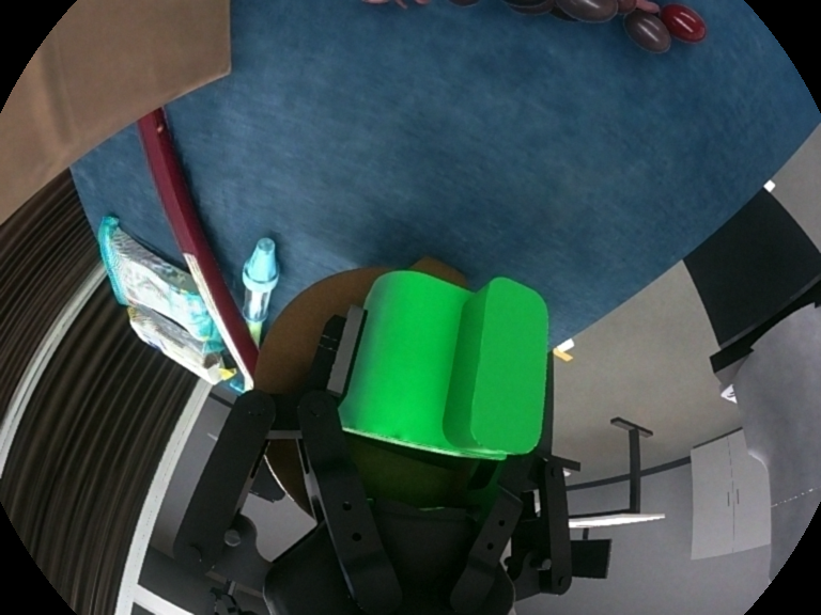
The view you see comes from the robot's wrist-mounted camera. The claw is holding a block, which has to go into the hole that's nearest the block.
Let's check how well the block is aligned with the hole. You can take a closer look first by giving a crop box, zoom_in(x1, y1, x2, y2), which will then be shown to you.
zoom_in(260, 260, 580, 580)
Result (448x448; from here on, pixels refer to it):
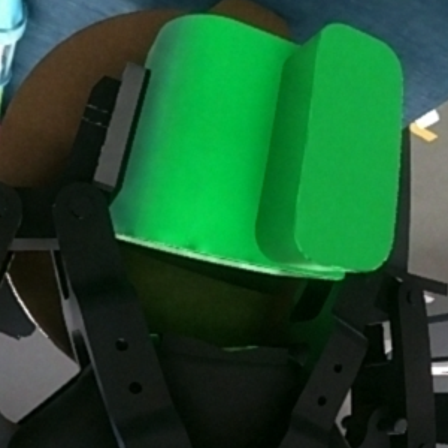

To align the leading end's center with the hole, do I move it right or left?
right

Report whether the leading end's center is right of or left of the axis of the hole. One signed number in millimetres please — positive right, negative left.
-5.2

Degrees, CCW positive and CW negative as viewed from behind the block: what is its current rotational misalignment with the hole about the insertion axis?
6°

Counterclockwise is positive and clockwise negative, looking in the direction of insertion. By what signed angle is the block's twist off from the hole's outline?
+6°
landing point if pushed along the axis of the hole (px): (203, 172)
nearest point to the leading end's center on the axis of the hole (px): (227, 180)
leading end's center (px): (212, 165)
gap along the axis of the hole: 7.4 mm
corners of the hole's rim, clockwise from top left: (161, 77), (303, 143), (278, 297), (102, 238)

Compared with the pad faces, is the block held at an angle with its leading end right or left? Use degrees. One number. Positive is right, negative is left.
1

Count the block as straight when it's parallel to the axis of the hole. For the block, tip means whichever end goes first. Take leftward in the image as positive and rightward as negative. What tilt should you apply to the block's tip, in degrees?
5°

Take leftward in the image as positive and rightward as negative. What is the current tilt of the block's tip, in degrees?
-5°
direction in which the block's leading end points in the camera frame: [-0.33, 0.37, 0.87]

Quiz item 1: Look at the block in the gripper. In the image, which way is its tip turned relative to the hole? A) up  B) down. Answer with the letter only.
A

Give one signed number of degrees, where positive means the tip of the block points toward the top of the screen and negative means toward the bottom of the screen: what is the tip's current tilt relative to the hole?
10
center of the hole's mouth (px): (217, 186)
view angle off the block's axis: 22 degrees
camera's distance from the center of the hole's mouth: 15.1 cm

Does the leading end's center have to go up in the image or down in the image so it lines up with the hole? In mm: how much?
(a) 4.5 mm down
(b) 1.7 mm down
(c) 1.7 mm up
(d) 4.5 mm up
a

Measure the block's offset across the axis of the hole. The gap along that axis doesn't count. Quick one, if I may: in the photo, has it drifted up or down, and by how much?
Up, 4.5 mm
